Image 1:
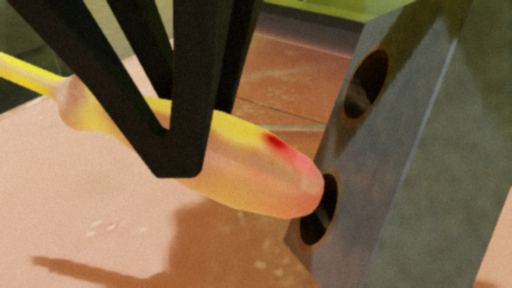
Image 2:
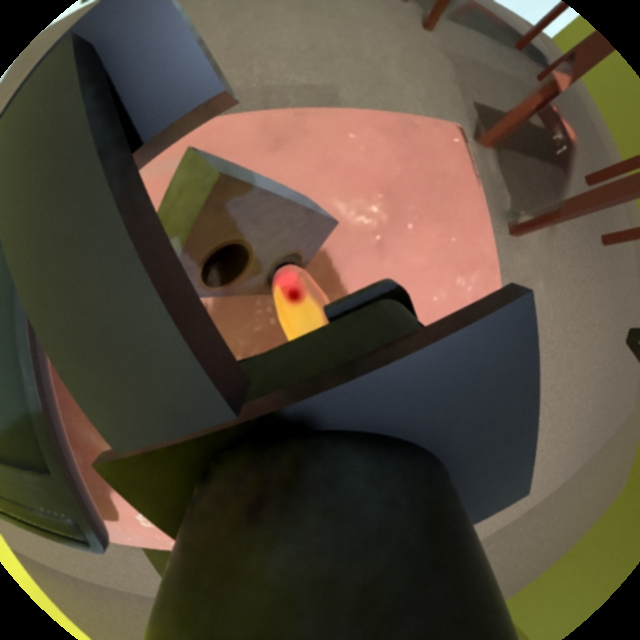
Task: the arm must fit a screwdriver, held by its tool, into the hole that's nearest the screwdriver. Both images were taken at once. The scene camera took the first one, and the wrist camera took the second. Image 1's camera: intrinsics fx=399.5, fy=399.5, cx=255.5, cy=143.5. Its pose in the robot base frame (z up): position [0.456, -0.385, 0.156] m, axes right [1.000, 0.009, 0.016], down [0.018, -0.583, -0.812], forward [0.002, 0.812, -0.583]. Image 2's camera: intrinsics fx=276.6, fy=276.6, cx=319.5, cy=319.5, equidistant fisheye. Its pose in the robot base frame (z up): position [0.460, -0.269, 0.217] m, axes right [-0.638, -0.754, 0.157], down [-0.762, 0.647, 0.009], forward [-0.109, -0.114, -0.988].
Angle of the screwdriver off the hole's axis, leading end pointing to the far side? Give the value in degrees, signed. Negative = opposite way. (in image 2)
-5.4
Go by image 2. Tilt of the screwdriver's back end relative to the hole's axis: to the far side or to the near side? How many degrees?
far side, 5.4°
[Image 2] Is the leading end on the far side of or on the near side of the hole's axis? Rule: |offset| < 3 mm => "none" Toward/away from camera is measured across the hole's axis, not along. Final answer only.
near side
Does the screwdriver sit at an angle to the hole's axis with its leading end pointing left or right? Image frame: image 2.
right
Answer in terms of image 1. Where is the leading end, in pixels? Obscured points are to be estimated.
(321, 198)
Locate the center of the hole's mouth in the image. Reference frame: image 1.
(317, 208)
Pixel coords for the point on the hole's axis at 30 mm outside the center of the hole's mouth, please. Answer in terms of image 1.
(233, 179)
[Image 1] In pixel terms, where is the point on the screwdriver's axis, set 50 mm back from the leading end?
(181, 140)
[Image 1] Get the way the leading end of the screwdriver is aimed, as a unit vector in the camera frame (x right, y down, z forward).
[0.92, 0.38, -0.06]
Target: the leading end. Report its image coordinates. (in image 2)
(283, 268)
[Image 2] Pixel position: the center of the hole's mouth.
(284, 270)
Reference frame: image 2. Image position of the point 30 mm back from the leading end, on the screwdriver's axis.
(307, 316)
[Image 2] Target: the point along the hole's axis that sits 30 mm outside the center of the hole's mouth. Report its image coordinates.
(319, 307)
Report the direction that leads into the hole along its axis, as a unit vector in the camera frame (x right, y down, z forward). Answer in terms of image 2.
[-0.65, -0.70, 0.29]
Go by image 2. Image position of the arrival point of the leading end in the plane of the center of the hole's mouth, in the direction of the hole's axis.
(282, 267)
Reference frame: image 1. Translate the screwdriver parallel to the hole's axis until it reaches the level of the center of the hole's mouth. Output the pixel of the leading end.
(323, 199)
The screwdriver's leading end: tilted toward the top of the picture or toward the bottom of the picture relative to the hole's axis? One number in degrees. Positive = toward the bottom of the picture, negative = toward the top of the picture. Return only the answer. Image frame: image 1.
3.5
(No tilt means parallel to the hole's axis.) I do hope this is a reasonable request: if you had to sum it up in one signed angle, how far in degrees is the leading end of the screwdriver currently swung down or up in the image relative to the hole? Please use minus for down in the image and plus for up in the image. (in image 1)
-3.5°
